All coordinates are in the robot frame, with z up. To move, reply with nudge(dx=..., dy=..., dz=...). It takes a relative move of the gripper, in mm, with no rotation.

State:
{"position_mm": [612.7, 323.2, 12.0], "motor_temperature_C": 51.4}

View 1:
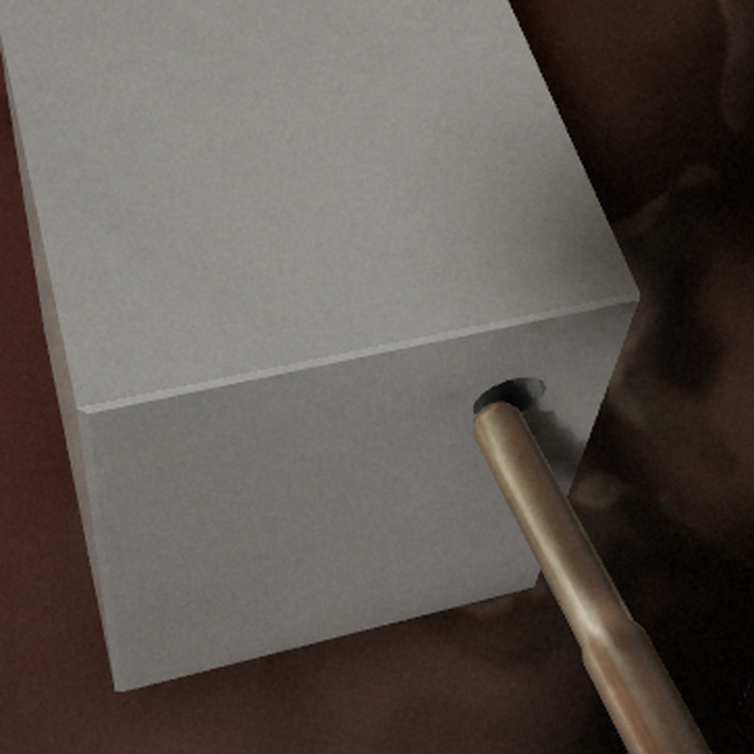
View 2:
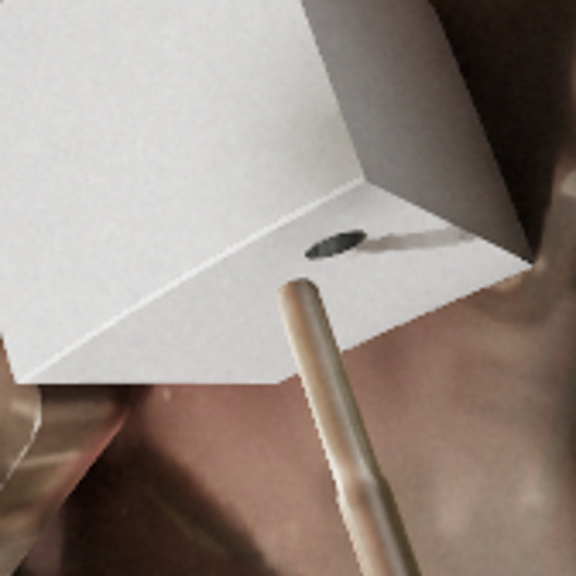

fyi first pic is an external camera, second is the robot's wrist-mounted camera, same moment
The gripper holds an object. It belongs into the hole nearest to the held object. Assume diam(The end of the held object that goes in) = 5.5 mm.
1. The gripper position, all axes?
[612.7, 323.2, 12.0]
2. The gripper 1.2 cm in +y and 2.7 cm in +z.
nudge(dx=0.0, dy=12.0, dz=27.0)
